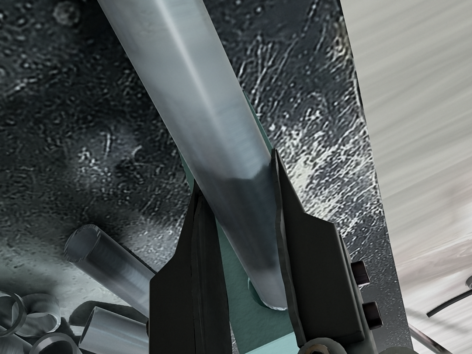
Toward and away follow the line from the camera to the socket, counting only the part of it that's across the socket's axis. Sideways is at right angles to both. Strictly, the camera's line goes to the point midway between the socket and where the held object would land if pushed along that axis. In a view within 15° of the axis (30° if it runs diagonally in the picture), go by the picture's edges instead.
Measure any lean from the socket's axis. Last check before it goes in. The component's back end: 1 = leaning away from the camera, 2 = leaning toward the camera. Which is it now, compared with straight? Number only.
1
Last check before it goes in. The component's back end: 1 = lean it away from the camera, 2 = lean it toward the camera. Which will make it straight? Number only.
2
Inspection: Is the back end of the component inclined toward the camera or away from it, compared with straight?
The back end is inclined 15° away from the camera.
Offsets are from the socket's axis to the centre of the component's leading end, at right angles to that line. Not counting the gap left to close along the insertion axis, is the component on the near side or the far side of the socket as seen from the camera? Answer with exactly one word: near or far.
near
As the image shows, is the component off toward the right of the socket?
Yes
